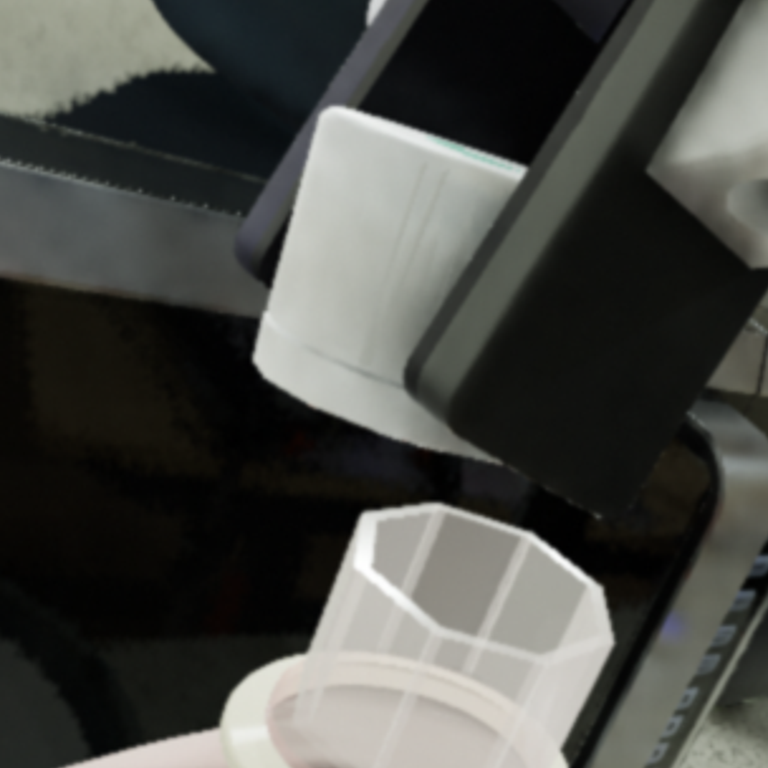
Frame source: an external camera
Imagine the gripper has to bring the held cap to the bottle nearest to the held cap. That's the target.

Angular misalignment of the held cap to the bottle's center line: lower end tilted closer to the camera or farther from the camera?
closer
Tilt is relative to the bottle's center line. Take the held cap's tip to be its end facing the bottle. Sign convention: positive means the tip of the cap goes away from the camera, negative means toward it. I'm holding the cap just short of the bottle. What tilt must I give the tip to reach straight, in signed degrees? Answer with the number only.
5
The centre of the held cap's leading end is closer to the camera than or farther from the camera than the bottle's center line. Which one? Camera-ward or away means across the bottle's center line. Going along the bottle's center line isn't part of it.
farther
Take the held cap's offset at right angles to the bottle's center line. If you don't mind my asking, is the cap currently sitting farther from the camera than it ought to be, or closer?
farther
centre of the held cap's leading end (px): (435, 411)
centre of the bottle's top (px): (488, 577)
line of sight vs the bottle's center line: 63°
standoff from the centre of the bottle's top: 10 mm
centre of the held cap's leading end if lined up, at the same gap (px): (528, 488)
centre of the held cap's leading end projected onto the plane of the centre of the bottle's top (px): (400, 499)
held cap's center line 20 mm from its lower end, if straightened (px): (517, 209)
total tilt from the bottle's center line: 8°
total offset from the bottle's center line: 13 mm
